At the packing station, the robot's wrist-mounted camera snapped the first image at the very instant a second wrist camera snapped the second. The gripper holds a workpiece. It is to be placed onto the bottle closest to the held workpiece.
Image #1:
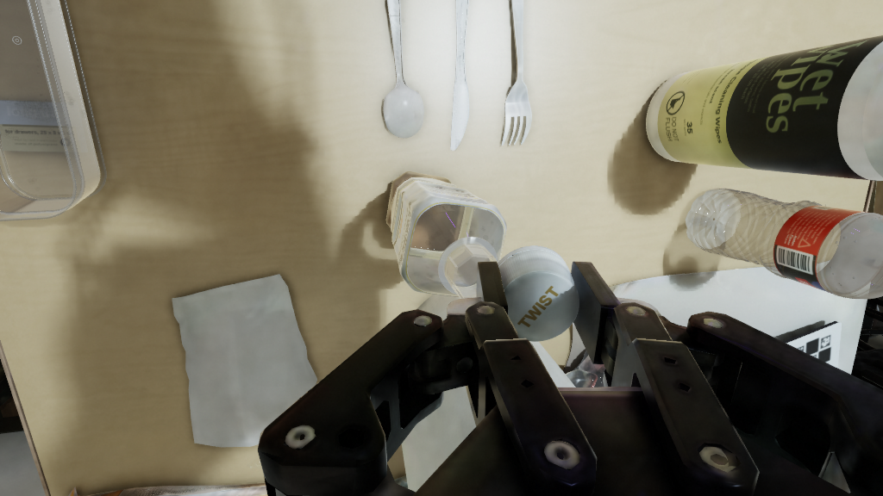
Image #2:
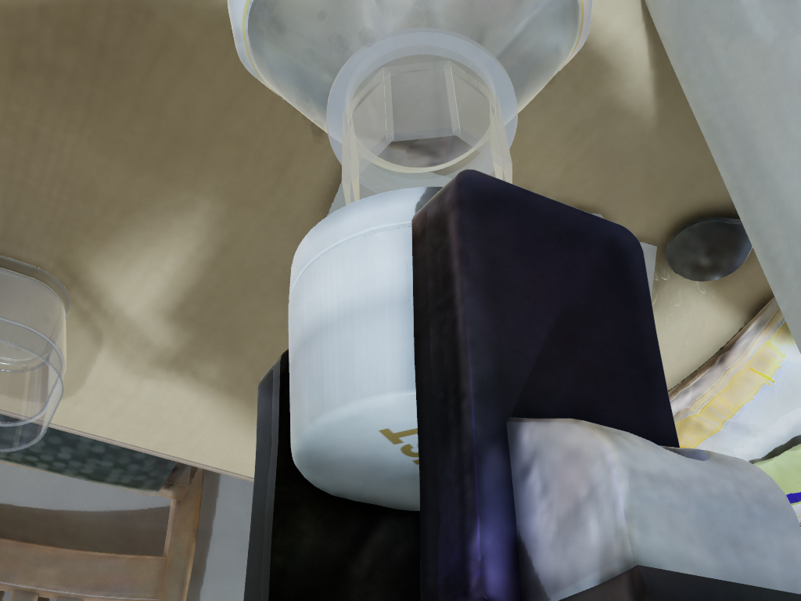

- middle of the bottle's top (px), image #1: (478, 279)
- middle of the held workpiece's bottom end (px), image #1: (529, 281)
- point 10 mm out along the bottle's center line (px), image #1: (484, 286)
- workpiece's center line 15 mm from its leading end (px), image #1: (535, 299)
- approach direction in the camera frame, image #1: [-0.17, -0.26, 0.95]
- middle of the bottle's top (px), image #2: (429, 200)
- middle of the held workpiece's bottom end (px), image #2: (429, 279)
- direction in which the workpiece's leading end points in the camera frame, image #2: [-0.03, -0.84, 0.54]
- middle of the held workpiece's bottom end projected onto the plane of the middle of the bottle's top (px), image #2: (414, 111)
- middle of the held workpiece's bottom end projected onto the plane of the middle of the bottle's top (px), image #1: (503, 258)

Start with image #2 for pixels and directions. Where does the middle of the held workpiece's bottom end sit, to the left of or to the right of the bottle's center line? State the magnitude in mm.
1.0 mm left

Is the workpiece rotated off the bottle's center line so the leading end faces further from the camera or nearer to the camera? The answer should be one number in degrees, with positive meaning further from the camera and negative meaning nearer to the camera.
-12.6

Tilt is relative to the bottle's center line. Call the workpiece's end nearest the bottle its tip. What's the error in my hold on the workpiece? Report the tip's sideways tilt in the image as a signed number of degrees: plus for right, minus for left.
1.8°

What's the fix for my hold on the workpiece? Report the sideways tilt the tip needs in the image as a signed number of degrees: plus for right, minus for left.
-1.8°

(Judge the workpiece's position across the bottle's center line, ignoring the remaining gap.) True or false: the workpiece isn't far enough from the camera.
True

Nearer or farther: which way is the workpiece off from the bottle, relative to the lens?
Nearer
